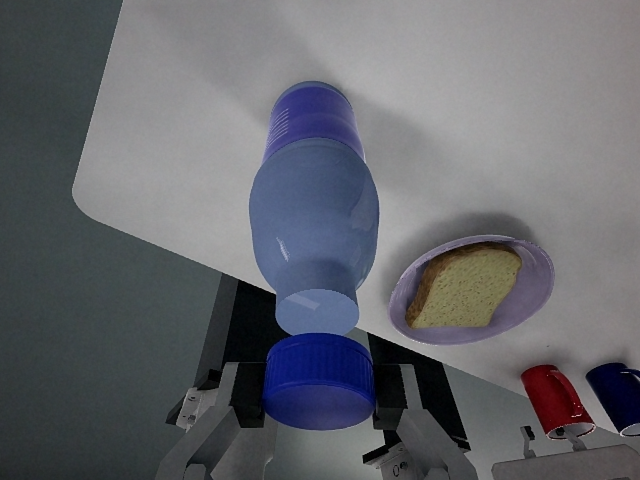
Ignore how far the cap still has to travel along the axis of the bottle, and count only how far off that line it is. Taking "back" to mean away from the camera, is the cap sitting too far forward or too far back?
too far back

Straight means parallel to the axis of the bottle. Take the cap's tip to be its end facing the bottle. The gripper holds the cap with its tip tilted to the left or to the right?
The tip is tilted to the right.
